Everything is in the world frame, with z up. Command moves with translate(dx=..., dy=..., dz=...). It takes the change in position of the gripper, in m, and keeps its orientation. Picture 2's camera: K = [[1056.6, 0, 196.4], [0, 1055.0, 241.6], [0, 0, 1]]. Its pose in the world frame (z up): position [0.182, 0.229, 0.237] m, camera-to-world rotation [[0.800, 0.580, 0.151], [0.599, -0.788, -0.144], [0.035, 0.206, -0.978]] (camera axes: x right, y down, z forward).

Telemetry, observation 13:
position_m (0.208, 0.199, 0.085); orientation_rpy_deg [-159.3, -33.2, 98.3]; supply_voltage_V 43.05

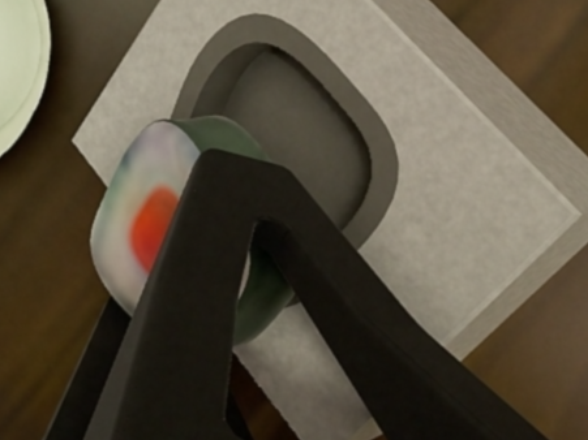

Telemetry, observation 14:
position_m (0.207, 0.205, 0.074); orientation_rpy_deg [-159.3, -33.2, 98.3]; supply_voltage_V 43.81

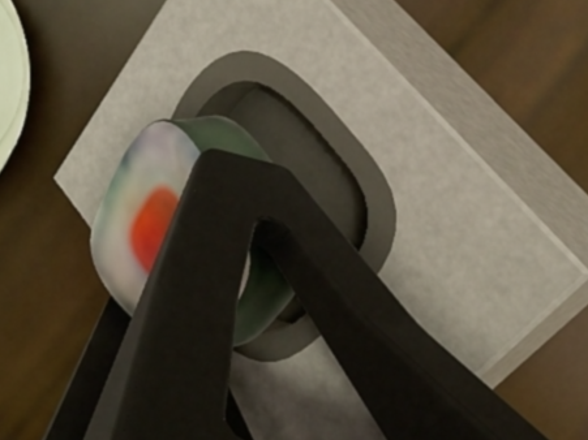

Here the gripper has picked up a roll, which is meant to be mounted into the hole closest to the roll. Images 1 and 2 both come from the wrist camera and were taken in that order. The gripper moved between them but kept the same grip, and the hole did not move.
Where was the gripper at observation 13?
(0.208, 0.199, 0.085)
